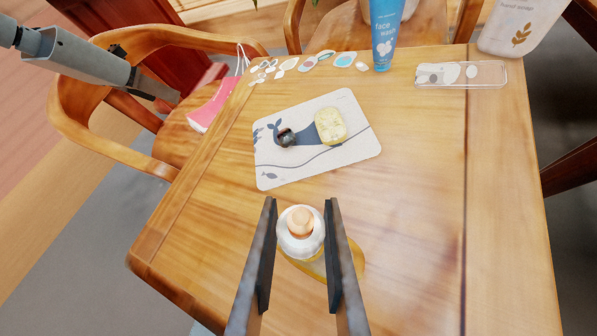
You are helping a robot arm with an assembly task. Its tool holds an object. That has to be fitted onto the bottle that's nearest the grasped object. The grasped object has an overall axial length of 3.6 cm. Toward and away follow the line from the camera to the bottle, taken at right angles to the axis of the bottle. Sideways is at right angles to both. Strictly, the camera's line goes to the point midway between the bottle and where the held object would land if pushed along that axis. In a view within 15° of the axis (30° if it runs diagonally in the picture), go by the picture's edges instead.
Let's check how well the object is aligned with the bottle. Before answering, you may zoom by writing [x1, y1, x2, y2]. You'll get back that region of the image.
[260, 190, 360, 290]
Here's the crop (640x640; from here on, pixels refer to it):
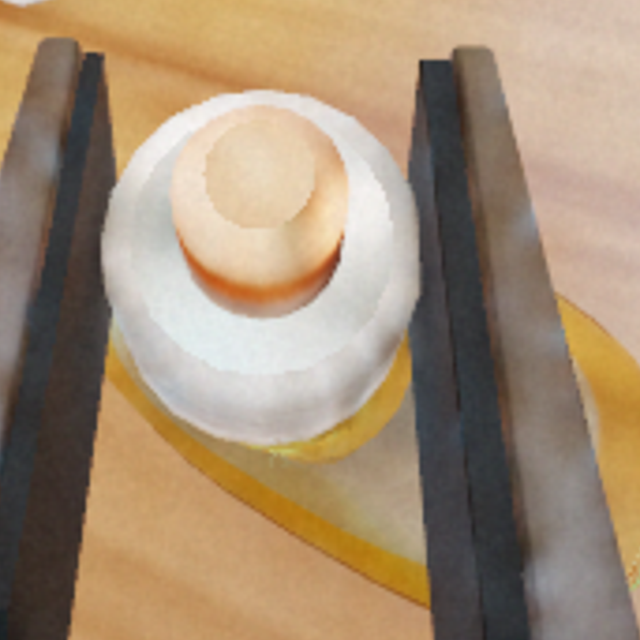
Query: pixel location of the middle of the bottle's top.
[277, 325]
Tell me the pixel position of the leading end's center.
[263, 288]
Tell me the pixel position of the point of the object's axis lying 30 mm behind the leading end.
[260, 197]
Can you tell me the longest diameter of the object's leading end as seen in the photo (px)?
297 px
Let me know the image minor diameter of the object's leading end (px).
286 px
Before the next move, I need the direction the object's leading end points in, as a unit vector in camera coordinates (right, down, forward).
[0.02, 0.55, 0.83]
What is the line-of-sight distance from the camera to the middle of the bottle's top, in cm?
14.5 cm
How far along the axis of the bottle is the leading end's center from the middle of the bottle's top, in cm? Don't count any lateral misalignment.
0.54 cm
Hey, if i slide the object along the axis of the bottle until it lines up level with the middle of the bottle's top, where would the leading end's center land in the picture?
[277, 296]
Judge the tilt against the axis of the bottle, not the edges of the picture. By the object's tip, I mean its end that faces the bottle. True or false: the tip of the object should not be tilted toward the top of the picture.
False
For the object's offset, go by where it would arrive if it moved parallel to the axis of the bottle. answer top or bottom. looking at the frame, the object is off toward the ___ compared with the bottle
top
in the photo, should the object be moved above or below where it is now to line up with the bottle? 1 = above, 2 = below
2
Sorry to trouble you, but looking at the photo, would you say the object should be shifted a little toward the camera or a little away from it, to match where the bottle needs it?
toward
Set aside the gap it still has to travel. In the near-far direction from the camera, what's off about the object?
It's too far from the camera.
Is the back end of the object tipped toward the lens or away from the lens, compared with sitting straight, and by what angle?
Toward the lens, 11.4°
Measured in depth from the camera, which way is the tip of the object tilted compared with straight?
Away from the camera
